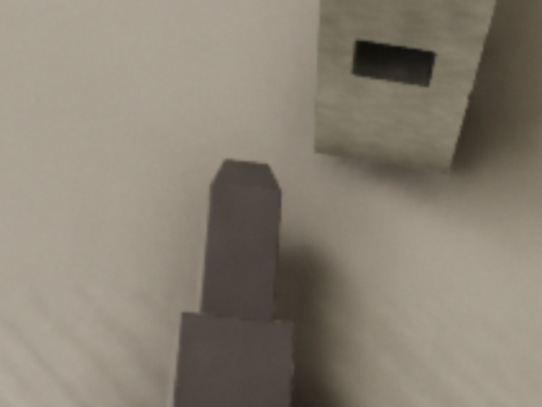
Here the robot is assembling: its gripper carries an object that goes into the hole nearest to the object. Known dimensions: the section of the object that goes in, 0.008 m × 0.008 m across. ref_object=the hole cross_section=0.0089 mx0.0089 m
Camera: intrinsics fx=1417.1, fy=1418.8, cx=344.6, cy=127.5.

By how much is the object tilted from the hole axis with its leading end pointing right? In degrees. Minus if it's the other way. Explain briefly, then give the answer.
Leading end at (244, 169)
20 mm back along its center line: (232, 335)
If it were straight, that would be at (210, 337)
The difference has a component of 21.5 px right
At about 9.23 px/mm, that's 21.5 / 9.23 = 2.3 mm
Its rear end leans asin(2.3 / 20) = 7° that way, so its leading end points left
=> -7

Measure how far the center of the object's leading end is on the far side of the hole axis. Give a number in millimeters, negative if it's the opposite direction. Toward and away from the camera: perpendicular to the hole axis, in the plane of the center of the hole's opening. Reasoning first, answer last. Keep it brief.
Leading end at (244, 169), hole at (392, 63)
Gap along the axis ≈ 10.3 mm
Pushed straight in, it lands at (260, 89)
Its miss has a component of 48.9 px away from the camera
Scale that way ≈ 3.78 px/mm
Offset = 48.9 / 3.78 = 12.9 mm
=> 12.9

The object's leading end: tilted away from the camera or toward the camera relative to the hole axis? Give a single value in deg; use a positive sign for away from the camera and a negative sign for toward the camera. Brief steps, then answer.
If it were straight, the object would be seen about 69° from end-on
It's seen about 63° from end-on
Its rear end leans 69 - 63 = 6° toward the camera, so its leading end points away from the camera
=> 6

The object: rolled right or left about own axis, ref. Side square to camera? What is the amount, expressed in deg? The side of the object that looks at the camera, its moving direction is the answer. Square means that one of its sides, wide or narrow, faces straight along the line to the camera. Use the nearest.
right, 5 degrees

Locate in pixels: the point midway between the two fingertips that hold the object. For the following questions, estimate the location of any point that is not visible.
(227, 403)

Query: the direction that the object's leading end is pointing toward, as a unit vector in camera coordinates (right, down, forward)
[0.03, -0.88, 0.48]

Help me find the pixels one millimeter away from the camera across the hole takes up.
4.1
